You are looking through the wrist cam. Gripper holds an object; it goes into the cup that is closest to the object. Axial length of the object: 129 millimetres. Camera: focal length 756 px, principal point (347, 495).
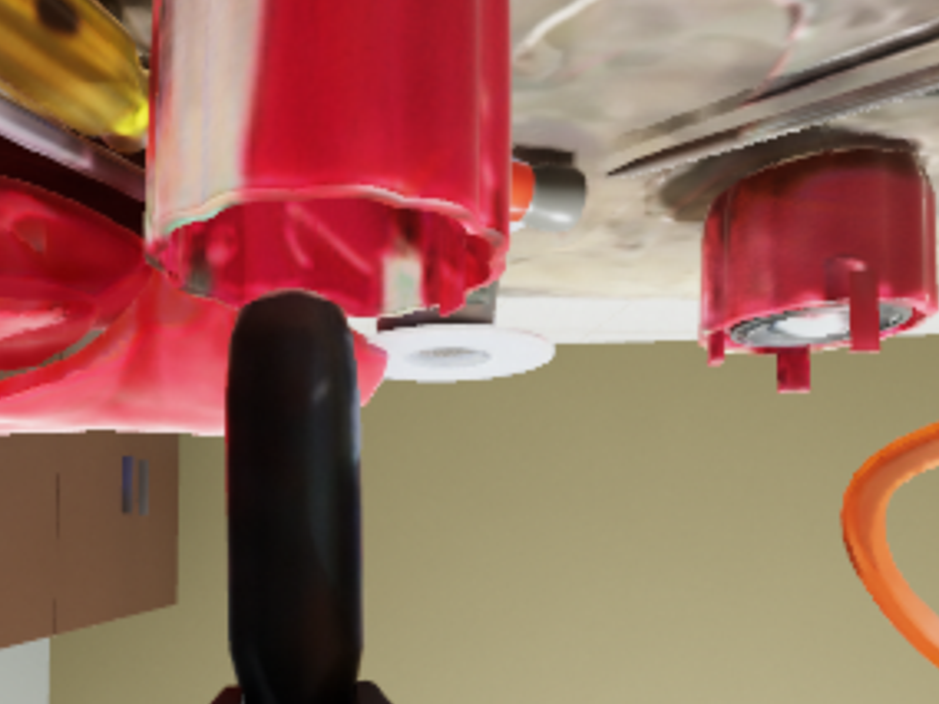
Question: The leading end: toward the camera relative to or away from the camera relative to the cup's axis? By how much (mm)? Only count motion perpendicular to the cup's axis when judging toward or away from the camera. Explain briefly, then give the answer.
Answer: Leading end at (291, 298), cup at (329, 269)
Gap along the axis ≈ 0.8 mm
Pushed straight in, it lands at (291, 293)
Its miss has a component of 24.8 px away from the camera
Scale that way ≈ 2.28 px/mm
Offset = 24.8 / 2.28 = 10.9 mm
=> Away, 10.9 mm

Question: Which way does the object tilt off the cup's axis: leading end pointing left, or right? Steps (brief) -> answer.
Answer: Leading end at (291, 298)
50 mm back along its center line: (298, 622)
If it were straight, that would be at (288, 622)
The difference has a component of 9.7 px right
At about 6.63 px/mm, that's 9.7 / 6.63 = 1.5 mm
Its rear end leans asin(1.5 / 50) = 2° that way, so its leading end points left
=> Left
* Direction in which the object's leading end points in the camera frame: [-0.03, -1.00, 0.07]
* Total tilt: 2°
